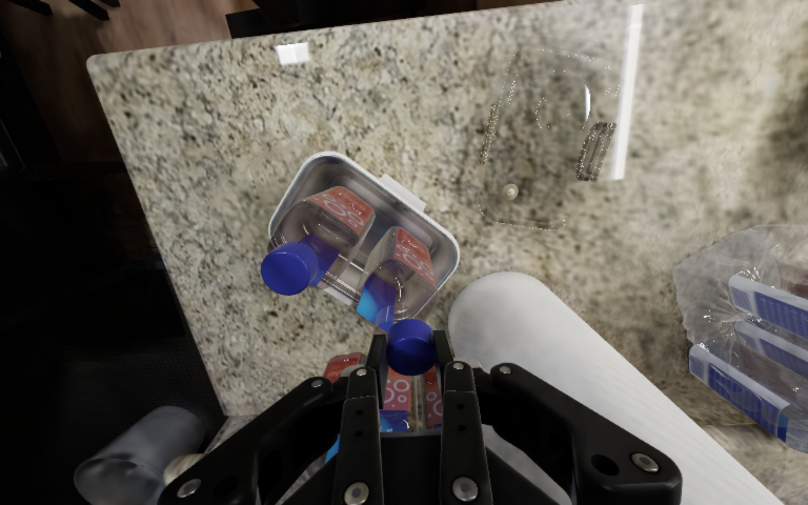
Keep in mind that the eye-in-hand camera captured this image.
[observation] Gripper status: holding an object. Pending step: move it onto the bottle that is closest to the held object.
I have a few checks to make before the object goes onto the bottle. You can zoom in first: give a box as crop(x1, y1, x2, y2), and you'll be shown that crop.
crop(340, 250, 470, 380)
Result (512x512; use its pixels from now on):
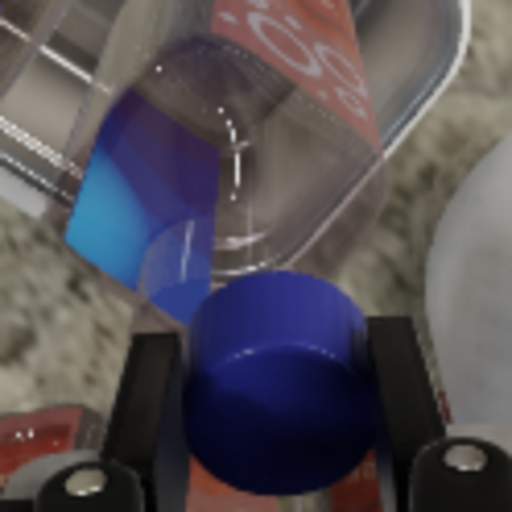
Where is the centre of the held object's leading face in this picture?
(277, 350)
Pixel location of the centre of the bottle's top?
(203, 345)
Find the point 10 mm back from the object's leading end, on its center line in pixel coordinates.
(279, 393)
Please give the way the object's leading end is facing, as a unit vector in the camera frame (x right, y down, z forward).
[0.00, -0.38, 0.92]
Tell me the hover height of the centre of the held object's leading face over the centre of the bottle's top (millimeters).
5.9
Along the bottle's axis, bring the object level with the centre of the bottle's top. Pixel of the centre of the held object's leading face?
(277, 328)
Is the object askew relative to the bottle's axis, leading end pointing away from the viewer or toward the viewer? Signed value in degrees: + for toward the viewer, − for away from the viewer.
4
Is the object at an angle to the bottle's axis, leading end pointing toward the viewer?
Yes
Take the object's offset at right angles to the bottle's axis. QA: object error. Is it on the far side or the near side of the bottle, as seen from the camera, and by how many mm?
Near side, 3.9 mm
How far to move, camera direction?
3.9 mm away from the camera.
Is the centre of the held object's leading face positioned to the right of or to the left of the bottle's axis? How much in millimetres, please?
12.4 mm right
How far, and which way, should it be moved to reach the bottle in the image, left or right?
12.4 mm left
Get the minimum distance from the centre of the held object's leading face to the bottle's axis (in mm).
13.0
